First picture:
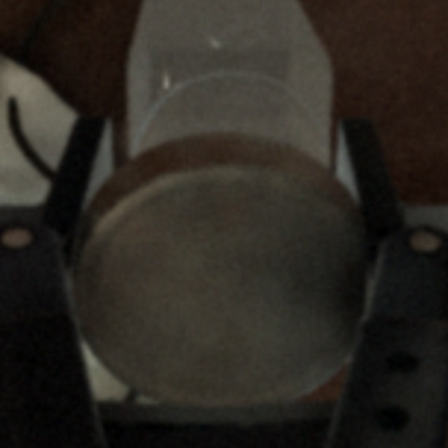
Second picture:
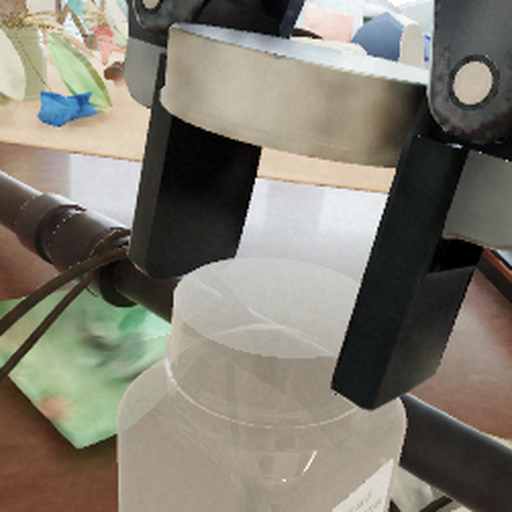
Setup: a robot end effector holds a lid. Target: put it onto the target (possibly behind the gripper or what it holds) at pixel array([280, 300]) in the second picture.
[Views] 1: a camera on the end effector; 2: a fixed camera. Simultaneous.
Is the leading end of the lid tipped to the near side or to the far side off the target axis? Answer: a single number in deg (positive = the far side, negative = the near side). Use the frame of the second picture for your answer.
-2
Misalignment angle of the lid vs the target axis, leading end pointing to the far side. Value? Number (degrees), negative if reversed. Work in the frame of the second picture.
-2
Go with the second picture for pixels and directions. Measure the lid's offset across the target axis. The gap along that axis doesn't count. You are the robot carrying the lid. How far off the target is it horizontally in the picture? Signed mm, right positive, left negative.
+1.7 mm
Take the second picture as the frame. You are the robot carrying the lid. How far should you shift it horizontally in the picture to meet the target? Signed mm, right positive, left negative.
-1.7 mm
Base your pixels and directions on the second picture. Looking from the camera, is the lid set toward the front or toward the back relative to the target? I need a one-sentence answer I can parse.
It is set toward the front.
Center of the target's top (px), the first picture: x=233, y=187
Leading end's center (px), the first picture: x=222, y=264
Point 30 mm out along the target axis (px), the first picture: x=236, y=261
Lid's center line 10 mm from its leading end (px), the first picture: x=222, y=299
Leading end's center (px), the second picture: x=315, y=127
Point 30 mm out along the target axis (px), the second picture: x=303, y=129
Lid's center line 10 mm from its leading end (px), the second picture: x=327, y=58
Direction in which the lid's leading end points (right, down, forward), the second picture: [-0.20, 0.90, 0.38]
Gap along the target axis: 30.8 mm
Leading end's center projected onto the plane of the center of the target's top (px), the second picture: x=290, y=304
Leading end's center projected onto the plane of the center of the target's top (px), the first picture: x=222, y=188
